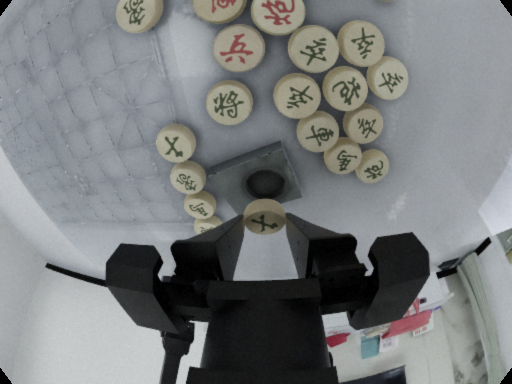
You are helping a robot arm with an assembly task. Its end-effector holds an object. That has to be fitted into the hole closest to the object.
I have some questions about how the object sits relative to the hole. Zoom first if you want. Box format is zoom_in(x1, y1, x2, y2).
zoom_in(210, 150, 310, 250)
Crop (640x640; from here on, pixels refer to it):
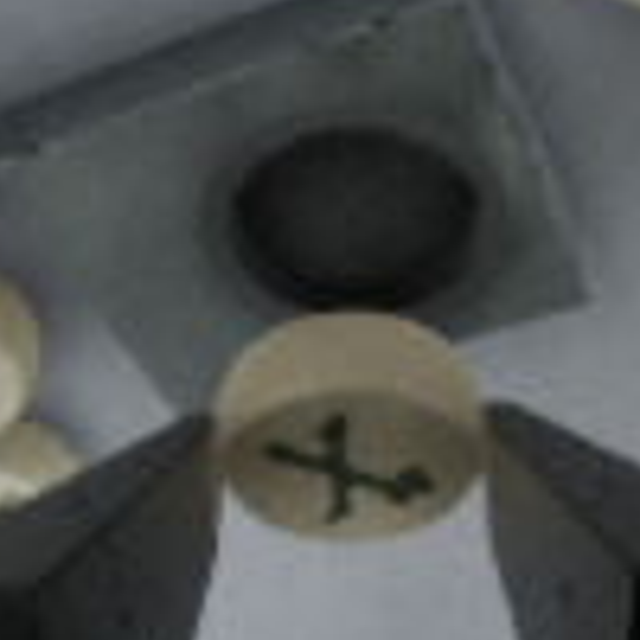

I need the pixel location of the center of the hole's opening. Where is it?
(355, 229)

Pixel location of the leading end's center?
(349, 395)

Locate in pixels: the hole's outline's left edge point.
(227, 230)

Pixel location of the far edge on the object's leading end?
(350, 472)

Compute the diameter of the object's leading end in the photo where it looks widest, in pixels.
253 px

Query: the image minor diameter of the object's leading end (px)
164 px

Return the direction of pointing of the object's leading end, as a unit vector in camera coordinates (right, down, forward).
[0.02, -0.70, 0.72]

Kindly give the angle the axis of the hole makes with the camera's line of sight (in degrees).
42.0°

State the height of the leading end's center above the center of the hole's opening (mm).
28.6 mm

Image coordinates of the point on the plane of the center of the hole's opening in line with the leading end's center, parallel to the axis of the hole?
(349, 254)

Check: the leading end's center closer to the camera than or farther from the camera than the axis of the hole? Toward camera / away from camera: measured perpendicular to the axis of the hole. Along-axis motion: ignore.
Farther

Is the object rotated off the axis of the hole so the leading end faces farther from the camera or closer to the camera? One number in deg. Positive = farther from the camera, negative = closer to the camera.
-0.5
